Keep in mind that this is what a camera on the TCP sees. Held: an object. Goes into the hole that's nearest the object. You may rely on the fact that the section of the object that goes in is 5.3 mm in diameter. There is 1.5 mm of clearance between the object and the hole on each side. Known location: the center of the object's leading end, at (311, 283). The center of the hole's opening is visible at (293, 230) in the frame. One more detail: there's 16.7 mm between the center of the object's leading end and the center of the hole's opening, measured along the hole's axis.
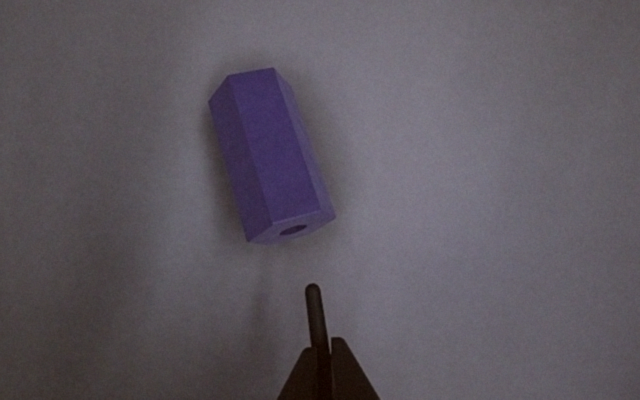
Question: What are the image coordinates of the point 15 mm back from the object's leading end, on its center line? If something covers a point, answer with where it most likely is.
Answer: (319, 339)
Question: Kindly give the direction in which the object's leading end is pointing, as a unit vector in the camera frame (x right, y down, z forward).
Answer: [-0.13, -0.99, -0.09]
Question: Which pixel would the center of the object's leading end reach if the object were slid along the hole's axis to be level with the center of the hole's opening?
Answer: (292, 223)
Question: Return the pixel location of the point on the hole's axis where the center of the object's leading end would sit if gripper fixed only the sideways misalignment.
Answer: (311, 286)
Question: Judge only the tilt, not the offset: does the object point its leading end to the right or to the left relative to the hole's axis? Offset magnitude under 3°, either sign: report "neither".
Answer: Right
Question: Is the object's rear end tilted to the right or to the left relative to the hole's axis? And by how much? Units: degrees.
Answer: 9° left
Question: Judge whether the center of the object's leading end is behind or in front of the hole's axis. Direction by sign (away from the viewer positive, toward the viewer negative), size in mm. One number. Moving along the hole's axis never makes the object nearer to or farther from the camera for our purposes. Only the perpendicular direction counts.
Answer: -7.6
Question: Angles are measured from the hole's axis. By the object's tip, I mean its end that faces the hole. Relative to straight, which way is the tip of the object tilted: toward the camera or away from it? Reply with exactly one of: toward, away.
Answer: toward
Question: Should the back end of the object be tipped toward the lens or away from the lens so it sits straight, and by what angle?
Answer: Toward the lens, 22°
